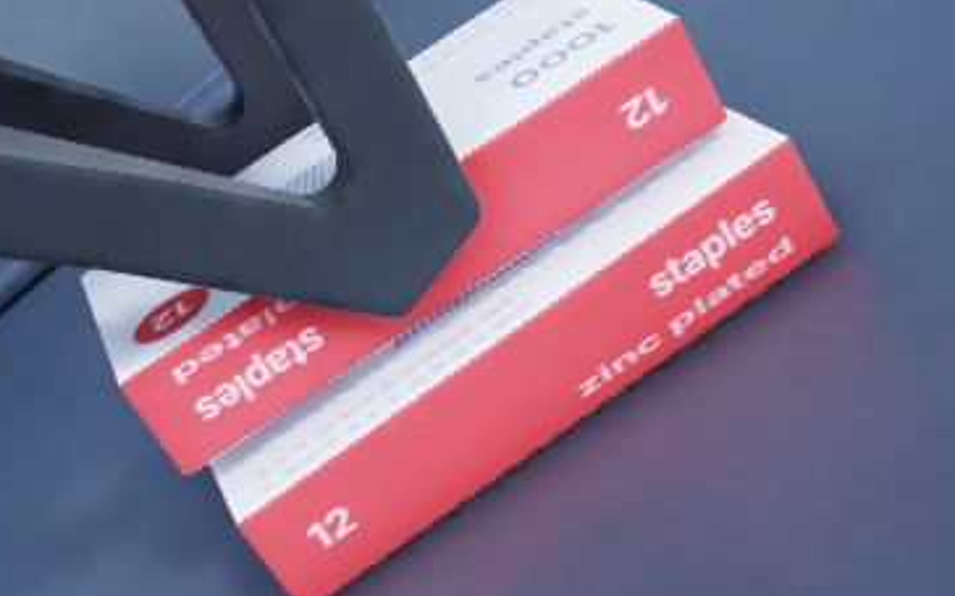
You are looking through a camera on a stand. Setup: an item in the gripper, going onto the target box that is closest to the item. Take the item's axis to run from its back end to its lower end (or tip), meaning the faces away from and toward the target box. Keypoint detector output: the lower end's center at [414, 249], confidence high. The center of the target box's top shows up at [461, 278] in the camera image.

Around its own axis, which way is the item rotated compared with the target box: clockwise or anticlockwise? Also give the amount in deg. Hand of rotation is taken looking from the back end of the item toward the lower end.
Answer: clockwise, 1°
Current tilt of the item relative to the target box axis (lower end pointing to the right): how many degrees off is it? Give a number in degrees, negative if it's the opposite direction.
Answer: -1
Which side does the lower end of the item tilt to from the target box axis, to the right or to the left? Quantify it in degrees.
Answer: left, 1°
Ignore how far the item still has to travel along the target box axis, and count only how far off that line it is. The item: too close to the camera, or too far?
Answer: Too far
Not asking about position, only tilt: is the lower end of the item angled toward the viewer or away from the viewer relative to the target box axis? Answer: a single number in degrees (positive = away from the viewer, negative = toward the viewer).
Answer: +1
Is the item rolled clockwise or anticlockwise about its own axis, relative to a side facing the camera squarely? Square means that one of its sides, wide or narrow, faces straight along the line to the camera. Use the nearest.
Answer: anticlockwise
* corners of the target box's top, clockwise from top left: [175, 402], [656, 70], [794, 134], [230, 524]
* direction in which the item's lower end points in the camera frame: [0.48, 0.75, 0.46]
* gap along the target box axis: 2.4 mm
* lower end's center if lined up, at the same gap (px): [450, 261]
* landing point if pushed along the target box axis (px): [424, 265]
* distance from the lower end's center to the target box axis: 9.3 mm
